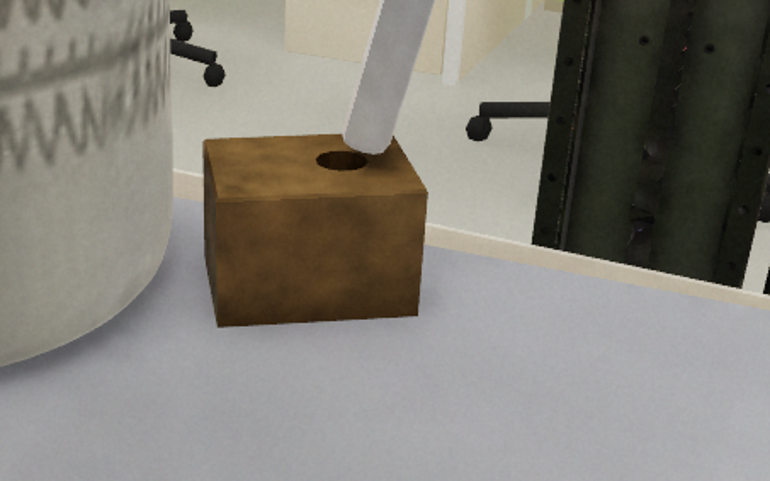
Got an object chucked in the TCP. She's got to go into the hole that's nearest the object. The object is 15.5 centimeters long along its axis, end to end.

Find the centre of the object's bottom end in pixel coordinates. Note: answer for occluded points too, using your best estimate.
(363,145)

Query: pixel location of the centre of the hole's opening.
(341,160)

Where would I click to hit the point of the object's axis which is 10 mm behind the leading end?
(380,89)

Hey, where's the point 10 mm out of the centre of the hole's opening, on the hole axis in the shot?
(344,102)

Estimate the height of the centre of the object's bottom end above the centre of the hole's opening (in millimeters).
3.1

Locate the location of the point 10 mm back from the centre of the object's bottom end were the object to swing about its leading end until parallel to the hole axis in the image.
(366,86)

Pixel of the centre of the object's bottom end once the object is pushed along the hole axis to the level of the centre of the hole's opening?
(362,163)

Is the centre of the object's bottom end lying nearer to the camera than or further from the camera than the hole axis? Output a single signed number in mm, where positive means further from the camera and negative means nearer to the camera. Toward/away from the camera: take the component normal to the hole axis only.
-0.7

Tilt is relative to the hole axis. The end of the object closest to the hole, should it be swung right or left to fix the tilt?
It should be swung right.

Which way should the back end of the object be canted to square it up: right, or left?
It should be canted left.
